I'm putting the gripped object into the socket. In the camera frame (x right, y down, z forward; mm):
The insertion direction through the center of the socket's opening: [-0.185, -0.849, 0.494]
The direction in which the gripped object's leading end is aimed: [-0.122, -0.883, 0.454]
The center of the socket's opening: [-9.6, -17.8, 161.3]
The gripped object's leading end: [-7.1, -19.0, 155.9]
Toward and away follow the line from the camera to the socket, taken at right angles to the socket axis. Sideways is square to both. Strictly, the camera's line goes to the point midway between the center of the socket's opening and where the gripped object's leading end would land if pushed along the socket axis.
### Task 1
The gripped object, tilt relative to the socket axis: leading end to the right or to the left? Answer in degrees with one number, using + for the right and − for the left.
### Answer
4

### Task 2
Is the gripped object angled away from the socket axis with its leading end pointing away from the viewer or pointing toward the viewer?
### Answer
Toward

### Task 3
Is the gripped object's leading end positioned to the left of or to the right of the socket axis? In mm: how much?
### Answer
2.5 mm right

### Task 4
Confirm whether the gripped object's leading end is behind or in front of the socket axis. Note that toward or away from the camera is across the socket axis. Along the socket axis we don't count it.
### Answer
In front
